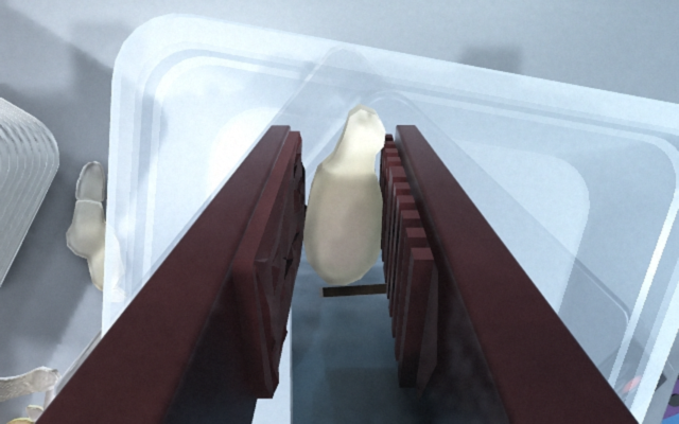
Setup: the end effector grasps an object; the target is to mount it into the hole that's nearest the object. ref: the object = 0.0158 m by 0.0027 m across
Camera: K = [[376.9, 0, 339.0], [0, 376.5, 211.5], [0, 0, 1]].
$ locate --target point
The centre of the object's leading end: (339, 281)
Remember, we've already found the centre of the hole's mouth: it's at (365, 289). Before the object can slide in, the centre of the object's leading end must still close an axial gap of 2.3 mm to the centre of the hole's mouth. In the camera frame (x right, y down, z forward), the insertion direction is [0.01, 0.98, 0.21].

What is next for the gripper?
Swing the object's back end 8° left and 10° to the far side, pivoting on its leading end. Shift the object 5 mm right and 1 mm to the far side. Then slide it straight in.

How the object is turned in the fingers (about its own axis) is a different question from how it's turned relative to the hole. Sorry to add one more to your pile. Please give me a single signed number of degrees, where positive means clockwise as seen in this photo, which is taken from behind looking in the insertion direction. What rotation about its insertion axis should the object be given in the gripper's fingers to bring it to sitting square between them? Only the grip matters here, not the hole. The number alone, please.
10

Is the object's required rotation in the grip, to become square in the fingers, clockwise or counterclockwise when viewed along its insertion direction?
Clockwise
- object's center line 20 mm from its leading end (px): (352, 189)
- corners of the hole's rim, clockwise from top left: (321, 287), (403, 282), (410, 291), (323, 297)
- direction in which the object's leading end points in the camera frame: [-0.12, 0.92, 0.38]
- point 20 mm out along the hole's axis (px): (366, 195)
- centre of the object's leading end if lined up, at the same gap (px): (365, 279)
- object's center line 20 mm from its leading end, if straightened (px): (338, 184)
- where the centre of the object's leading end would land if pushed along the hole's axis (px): (339, 292)
